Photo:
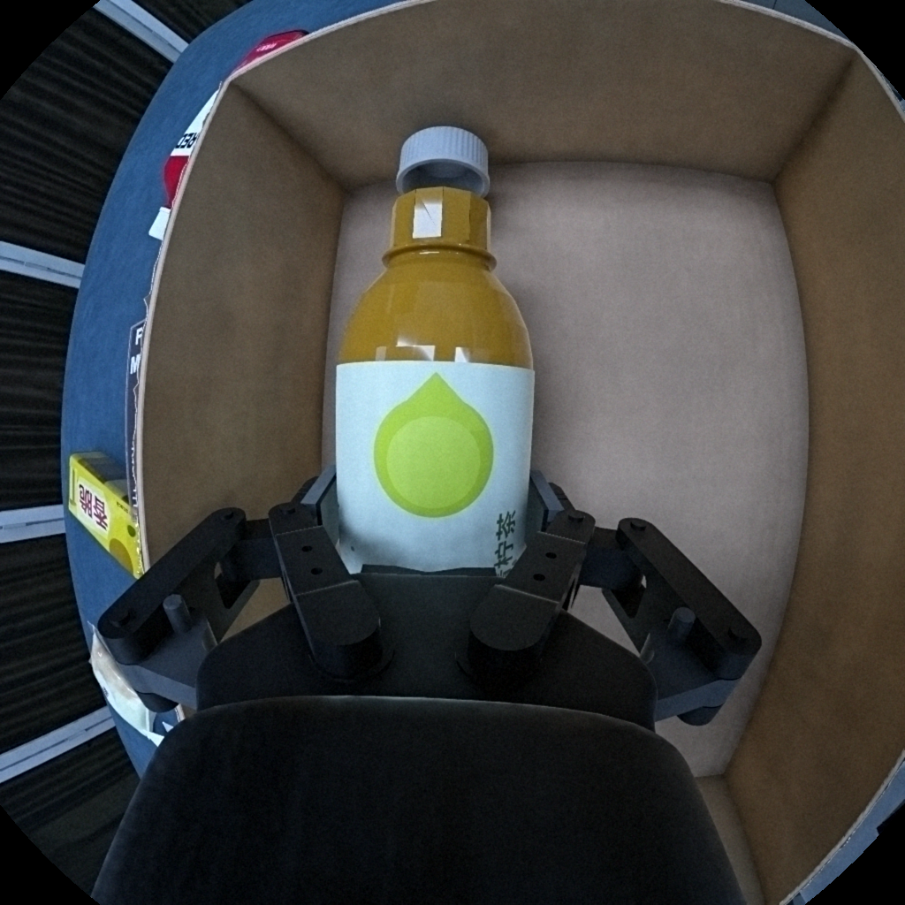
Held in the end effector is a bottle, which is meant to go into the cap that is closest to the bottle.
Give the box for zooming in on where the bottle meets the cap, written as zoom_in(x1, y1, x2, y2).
zoom_in(130, 80, 690, 640)
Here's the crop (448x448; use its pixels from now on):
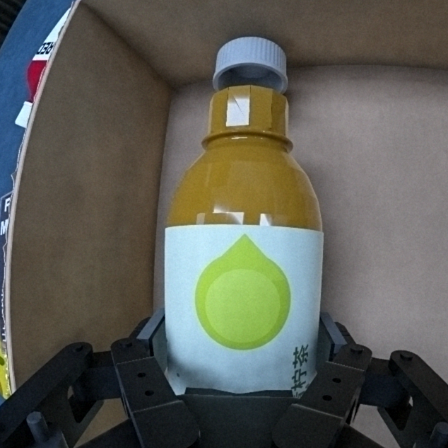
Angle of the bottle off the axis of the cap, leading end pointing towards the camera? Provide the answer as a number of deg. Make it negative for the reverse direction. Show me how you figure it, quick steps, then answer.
Leading end at (249, 103)
50 mm back along its center line: (245, 208)
If it were straight, that would be at (244, 205)
The difference has a component of 3.6 px farther from the camera
At about 0.59 px/mm, that's 3.6 / 0.59 = 6.1 mm
Its back end leans asin(6.1 / 50) = 7° that way, so its leading end points closer to the camera
=> 7
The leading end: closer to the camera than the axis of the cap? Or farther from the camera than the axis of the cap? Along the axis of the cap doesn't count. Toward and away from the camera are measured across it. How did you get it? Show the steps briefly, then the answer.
Leading end at (249, 103), cap at (250, 85)
Gap along the axis ≈ 29.0 mm
Pushed straight in, it lands at (251, 57)
Its miss has a component of 27.2 px closer to the camera
Scale that way ≈ 1.11 px/mm
Offset = 27.2 / 1.11 = 24.5 mm
=> closer
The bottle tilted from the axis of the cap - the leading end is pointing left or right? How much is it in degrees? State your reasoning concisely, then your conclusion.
Leading end at (249, 103)
50 mm back along its center line: (245, 208)
If it were straight, that would be at (244, 205)
The difference has a component of 0.6 px right
At about 2.39 px/mm, that's 0.6 / 2.39 = 0.3 mm
Its back end leans asin(0.3 / 50) = 0° that way
=> 0 deg
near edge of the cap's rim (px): (251, 65)
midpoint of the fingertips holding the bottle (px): (242, 328)
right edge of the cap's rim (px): (283, 87)
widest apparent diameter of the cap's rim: 67 px
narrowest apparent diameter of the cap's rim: 37 px
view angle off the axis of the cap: 53 deg
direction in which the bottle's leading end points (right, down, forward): [0.03, -0.99, -0.15]
